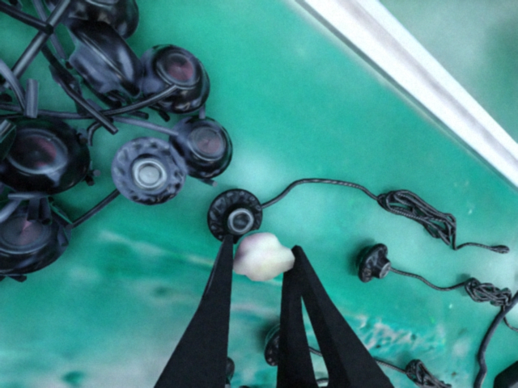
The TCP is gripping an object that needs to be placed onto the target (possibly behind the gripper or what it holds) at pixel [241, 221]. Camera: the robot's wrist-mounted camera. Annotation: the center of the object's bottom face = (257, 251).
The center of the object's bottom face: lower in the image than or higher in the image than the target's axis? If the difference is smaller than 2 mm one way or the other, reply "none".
Lower
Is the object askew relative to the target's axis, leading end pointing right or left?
Right
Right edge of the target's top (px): (254, 220)
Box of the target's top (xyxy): [227, 208, 253, 235]
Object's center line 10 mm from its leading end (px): (260, 260)
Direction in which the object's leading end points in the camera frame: [-0.17, -0.24, 0.96]
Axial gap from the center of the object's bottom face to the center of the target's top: 33.6 mm
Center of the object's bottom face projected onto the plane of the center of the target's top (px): (239, 231)
